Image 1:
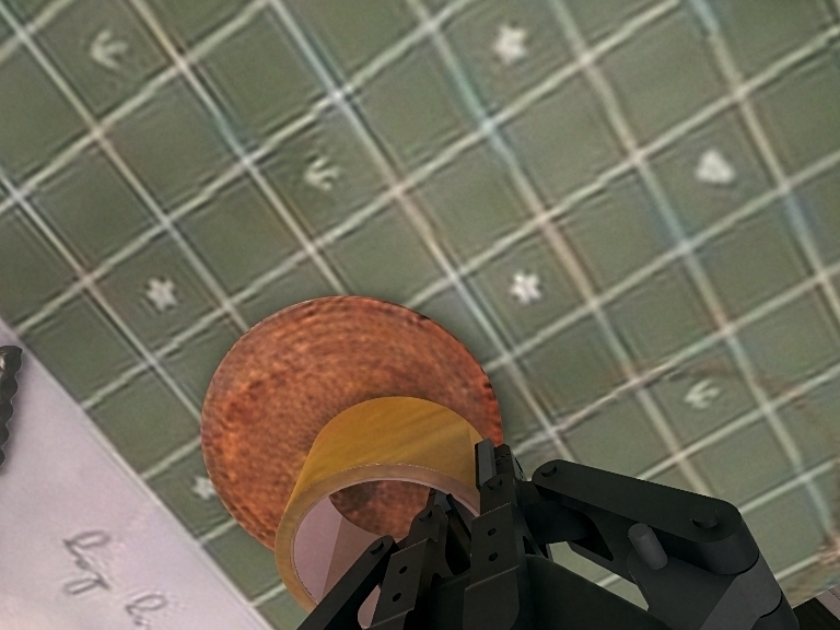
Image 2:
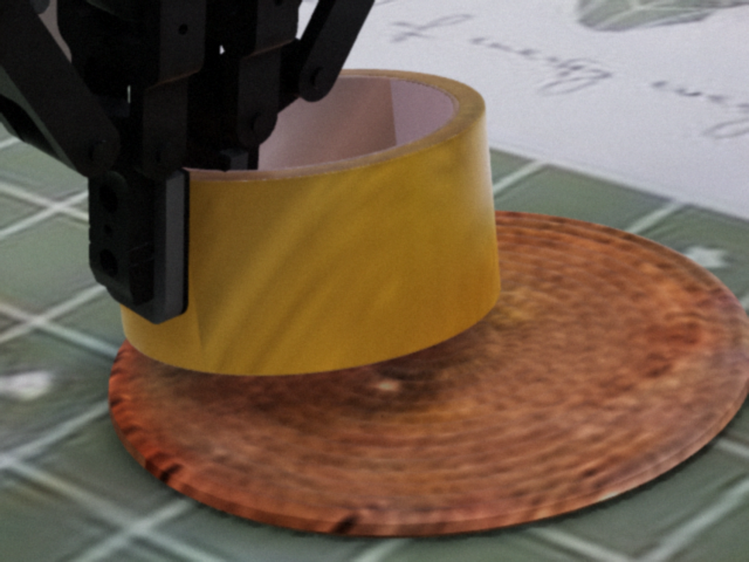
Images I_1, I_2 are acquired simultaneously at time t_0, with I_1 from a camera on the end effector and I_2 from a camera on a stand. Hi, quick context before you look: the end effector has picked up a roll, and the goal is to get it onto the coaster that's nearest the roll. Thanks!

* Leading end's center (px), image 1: (400, 478)
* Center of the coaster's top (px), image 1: (351, 447)
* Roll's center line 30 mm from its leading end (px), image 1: (395, 527)
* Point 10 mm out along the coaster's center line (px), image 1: (347, 458)
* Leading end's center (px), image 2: (311, 303)
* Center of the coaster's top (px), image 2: (428, 343)
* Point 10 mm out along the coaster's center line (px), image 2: (425, 306)
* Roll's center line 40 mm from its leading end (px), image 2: (293, 144)
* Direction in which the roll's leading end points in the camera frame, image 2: [0.10, 0.94, 0.34]
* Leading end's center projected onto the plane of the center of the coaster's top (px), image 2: (316, 345)
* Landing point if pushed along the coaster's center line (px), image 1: (401, 464)
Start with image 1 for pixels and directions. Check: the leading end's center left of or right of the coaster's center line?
Right
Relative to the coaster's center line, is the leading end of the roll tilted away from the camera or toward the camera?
Toward
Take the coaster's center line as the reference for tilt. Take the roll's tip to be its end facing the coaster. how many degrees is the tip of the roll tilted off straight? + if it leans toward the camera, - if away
+7°
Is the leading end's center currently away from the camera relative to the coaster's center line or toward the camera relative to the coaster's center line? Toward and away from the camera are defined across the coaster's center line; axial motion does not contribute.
Away
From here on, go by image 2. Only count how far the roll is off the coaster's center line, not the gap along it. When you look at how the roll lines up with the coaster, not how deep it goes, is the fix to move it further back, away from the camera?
No
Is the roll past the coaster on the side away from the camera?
Yes
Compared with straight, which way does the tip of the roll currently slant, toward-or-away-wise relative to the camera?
Toward the camera
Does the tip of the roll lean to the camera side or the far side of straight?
It leans to the camera side, by 7°.
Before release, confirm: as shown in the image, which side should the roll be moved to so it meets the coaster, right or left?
Right
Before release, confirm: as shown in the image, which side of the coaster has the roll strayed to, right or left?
Left
